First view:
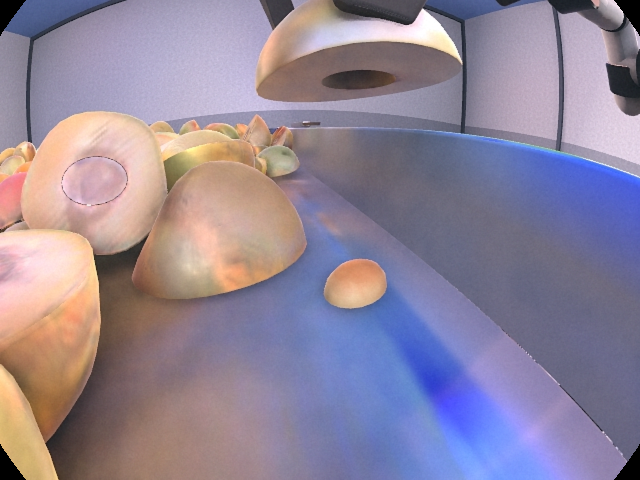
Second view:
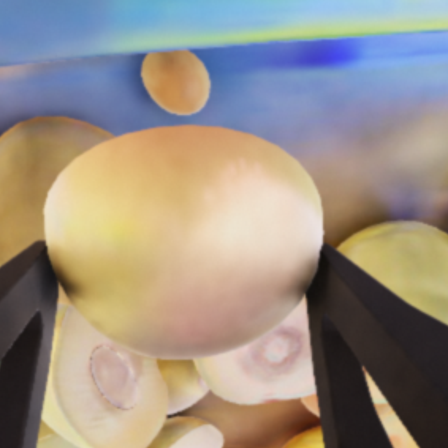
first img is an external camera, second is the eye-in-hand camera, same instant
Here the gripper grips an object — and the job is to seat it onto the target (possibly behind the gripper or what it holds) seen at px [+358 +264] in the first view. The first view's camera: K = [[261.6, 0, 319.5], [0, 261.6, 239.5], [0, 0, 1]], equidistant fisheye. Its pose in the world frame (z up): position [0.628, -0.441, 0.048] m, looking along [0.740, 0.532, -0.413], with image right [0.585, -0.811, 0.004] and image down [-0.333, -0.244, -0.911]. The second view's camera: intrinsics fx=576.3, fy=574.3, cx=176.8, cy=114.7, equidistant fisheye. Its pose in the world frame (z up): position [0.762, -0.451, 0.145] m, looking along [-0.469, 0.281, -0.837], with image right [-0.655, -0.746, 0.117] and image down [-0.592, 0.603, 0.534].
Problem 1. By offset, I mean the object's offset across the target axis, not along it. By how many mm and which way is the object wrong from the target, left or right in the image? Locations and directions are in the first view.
1.9 mm left
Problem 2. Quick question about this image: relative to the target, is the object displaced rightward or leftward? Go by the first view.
It's displaced leftward.
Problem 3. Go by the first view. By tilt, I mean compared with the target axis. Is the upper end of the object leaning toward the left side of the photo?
Yes
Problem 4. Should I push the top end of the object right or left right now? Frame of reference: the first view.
Right
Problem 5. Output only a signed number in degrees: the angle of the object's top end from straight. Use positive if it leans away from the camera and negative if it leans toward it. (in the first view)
4
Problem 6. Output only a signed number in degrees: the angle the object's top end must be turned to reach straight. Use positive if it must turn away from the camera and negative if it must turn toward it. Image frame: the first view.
-4
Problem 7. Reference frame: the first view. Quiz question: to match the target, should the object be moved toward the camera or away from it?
Toward it
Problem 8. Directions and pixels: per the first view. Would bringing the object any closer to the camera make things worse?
No
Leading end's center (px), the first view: (359, 80)
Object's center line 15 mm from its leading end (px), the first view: (350, 33)
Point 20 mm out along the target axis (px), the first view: (363, 200)
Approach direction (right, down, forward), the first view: [0.00, 0.91, 0.41]
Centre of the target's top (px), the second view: (179, 93)
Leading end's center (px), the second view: (185, 228)
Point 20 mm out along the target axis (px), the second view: (189, 134)
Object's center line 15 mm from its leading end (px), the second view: (185, 291)
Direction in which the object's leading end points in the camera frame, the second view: [0.01, -0.64, 0.77]
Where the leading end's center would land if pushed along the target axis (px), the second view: (160, 94)
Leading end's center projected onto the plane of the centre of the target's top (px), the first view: (353, 256)
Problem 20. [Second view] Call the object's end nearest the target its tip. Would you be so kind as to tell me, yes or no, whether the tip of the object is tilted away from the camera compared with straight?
No
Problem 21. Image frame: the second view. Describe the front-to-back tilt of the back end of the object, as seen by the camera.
Leaning away from the camera
